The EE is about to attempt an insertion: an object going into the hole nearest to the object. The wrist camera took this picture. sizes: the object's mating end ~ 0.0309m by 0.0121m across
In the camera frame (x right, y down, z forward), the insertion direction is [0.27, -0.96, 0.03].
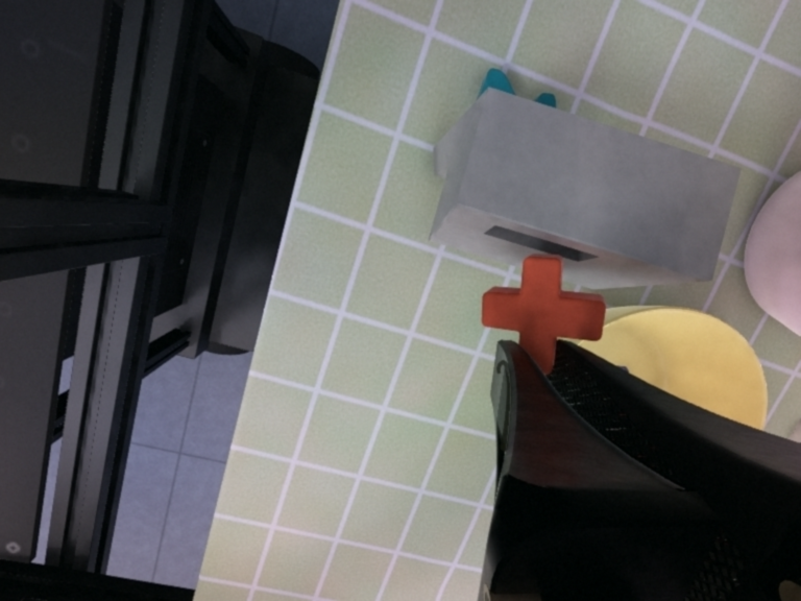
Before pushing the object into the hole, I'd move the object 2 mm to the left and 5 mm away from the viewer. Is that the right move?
No. Swing the object's back end 11° to the left and 18° toward the viewer, pivoting on its leading end. Turn it 28° clockwise, as seen from its back end. Then make that move, and push it straight in.
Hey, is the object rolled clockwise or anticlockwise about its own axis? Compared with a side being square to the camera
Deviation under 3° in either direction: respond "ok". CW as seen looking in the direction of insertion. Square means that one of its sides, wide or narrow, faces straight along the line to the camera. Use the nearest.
Anticlockwise
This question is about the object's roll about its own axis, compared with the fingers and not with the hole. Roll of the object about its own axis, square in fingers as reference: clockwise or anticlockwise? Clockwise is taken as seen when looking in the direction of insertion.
Anticlockwise
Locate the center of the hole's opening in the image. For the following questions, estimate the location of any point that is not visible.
(539, 244)
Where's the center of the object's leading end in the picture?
(544, 255)
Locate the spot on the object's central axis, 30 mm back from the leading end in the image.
(536, 355)
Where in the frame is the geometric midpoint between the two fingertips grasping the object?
(531, 365)
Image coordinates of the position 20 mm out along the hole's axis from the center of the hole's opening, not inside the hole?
(521, 309)
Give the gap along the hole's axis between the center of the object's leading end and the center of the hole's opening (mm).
4 mm
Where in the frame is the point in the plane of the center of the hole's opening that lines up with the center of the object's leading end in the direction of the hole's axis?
(547, 242)
